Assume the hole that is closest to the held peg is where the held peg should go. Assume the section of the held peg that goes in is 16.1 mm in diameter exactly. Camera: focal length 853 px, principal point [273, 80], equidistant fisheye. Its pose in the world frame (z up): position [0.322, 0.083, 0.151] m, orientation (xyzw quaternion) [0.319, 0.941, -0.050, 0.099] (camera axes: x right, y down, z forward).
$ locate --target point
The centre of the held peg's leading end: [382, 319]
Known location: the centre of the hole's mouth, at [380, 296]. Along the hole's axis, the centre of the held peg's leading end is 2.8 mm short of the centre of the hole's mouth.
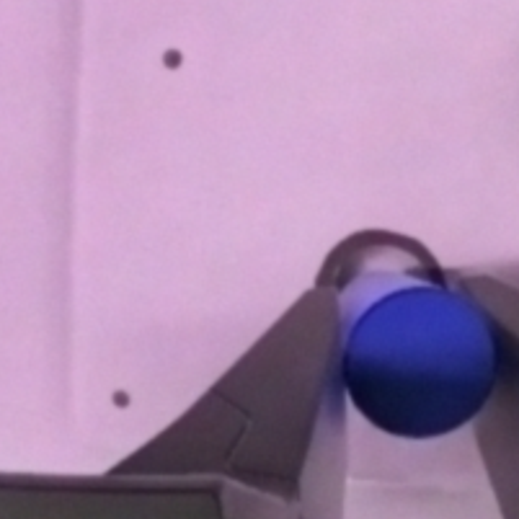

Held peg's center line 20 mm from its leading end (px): [393, 333]
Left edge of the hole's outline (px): [328, 295]
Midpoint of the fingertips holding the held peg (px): [386, 321]
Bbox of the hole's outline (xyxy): [328, 245, 433, 346]
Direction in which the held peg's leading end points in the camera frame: [0.05, 0.18, 0.98]
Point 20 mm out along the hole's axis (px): [366, 327]
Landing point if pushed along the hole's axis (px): [383, 315]
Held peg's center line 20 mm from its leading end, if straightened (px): [368, 354]
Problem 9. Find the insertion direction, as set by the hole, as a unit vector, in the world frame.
[0.00, 0.00, -1.00]
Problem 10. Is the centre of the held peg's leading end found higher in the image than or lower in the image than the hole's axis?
Lower
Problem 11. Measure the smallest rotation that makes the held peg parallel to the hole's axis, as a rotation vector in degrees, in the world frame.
[-1, 13, 0]
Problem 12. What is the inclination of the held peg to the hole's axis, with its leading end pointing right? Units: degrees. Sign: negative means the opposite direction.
-10
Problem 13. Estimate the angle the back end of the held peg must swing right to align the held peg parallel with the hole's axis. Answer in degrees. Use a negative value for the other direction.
-10
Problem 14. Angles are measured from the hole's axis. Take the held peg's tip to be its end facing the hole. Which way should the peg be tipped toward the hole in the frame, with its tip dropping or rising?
rising
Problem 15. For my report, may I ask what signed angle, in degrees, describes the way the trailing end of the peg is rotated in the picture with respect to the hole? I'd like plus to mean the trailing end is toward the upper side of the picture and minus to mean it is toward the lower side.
+9°
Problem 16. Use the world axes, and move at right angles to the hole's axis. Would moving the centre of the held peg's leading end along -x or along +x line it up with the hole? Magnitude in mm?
1 mm -x
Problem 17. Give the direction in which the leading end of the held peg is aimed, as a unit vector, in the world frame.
[0.23, 0.02, -0.97]
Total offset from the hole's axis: 3 mm
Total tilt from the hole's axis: 13 deg
